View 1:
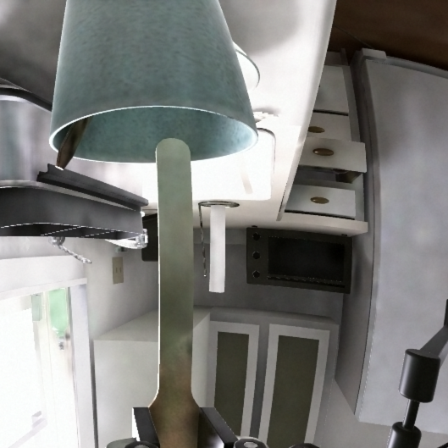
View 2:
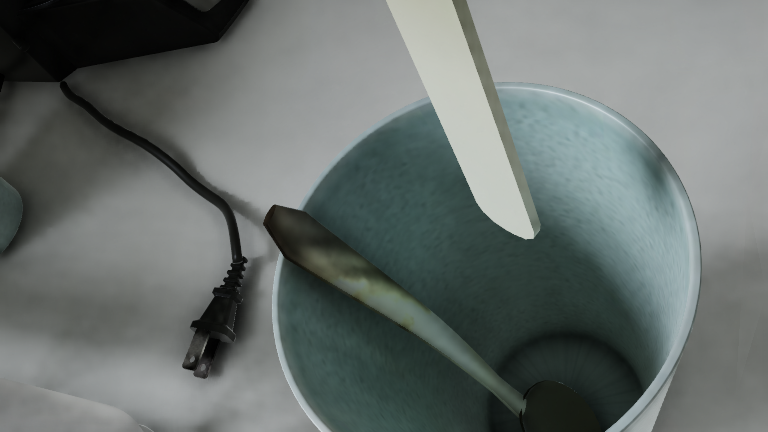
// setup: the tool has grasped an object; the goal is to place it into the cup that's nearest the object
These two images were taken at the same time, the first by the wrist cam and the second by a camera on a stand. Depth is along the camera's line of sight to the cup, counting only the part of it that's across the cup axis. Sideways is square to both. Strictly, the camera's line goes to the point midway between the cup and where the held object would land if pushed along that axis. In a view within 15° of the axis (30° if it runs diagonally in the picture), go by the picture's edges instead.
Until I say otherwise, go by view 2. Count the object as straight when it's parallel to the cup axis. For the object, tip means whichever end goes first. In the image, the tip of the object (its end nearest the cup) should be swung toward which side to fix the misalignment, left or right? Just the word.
right
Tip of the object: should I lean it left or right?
Right.
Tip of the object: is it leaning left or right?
Left.
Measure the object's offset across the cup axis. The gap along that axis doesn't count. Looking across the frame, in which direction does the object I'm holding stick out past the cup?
To the right.
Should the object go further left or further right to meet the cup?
left
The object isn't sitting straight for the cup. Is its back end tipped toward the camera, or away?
Away
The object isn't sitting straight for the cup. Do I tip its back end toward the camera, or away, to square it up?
Toward
